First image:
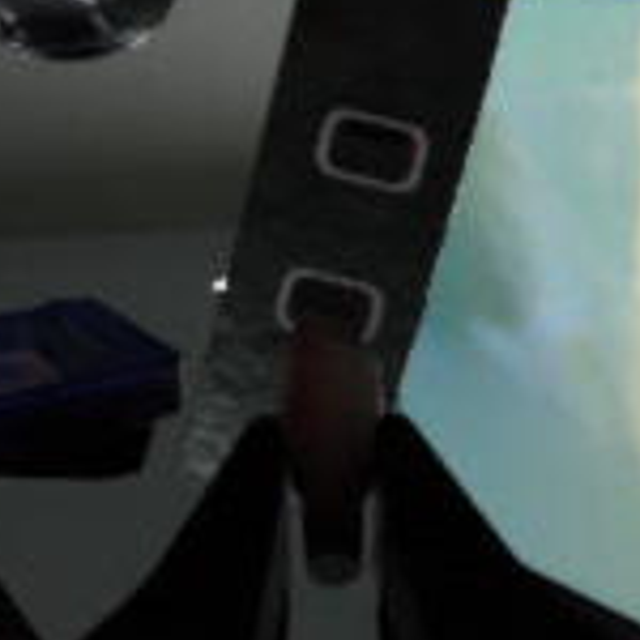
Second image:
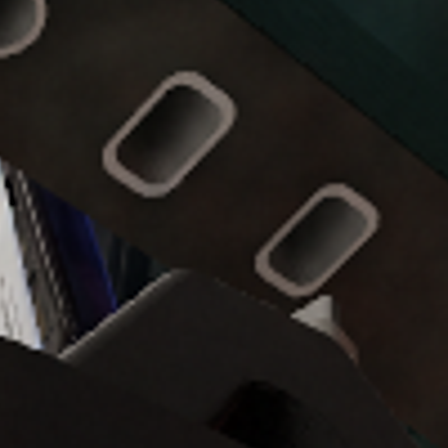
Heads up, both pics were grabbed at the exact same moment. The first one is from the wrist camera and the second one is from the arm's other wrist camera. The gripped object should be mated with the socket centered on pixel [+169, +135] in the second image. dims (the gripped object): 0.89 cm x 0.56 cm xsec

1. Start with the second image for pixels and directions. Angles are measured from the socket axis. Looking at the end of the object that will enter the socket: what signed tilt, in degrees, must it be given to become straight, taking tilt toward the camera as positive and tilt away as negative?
9.7°
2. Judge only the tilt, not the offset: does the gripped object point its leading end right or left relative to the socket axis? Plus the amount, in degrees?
Right, 14.4 degrees
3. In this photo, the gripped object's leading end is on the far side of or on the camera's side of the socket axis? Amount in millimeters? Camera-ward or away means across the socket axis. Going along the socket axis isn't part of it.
Far side, 6.8 mm
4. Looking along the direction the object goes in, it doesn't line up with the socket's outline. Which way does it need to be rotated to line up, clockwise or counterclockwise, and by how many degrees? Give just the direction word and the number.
counterclockwise 9.7
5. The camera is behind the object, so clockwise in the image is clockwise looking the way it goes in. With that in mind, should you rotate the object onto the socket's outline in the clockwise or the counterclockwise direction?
Rotate it in the counterclockwise direction.
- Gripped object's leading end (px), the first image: (328, 319)
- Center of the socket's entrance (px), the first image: (329, 307)
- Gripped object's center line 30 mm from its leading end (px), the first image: (333, 551)
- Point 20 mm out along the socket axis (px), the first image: (314, 378)
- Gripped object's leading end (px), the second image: (301, 318)
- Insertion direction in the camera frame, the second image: [-0.28, -0.61, 0.74]
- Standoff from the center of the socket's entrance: 22.5 mm
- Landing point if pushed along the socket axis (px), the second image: (232, 176)
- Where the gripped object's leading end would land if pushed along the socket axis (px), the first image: (343, 246)
